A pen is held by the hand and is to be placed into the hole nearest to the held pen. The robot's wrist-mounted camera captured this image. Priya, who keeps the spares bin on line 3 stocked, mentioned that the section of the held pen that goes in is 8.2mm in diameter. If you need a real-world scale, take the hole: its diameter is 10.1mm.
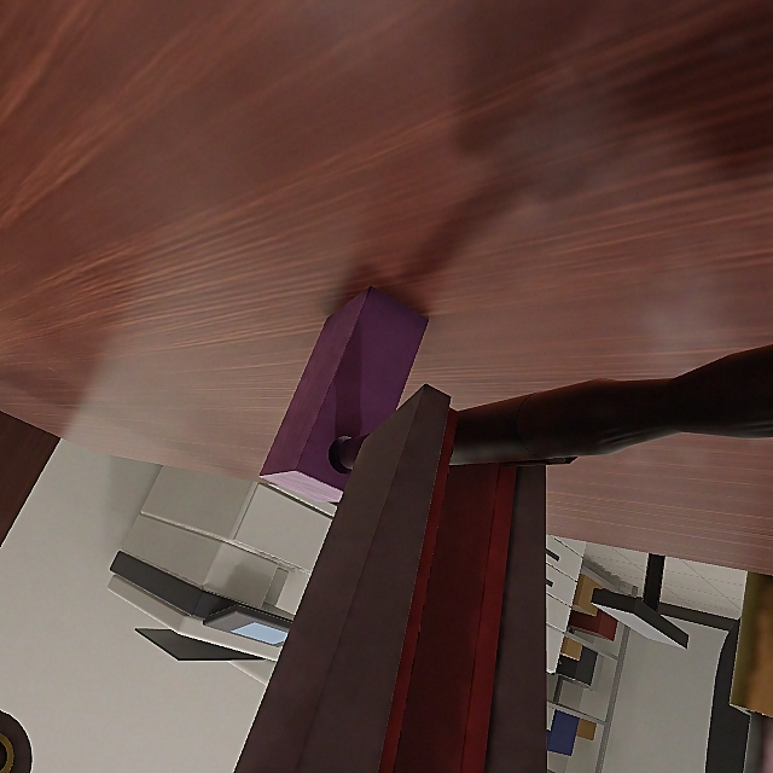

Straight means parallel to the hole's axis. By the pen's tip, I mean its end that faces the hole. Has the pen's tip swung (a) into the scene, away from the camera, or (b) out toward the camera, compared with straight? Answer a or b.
a
